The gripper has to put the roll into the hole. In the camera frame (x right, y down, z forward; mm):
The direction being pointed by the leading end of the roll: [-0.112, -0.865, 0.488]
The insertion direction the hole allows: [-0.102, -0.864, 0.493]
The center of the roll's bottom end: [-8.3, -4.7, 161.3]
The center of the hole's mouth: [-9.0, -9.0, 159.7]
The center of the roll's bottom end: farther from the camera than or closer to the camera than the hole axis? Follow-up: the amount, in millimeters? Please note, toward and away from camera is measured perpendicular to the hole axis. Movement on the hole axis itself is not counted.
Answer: 4 mm farther
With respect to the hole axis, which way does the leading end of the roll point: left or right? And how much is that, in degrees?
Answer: 1° left
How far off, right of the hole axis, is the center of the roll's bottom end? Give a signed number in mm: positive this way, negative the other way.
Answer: 0
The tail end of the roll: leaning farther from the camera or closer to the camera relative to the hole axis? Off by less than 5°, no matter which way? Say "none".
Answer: none
